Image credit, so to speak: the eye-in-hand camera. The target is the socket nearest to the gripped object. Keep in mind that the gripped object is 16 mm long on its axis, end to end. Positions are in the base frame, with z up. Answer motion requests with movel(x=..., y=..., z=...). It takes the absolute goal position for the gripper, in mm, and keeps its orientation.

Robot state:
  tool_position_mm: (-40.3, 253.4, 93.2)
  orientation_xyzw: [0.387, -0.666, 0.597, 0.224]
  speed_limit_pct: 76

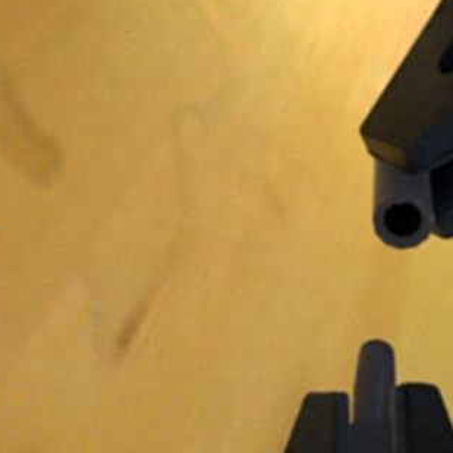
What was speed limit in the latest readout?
76%
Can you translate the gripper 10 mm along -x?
movel(x=-50.3, y=253.4, z=93.2)
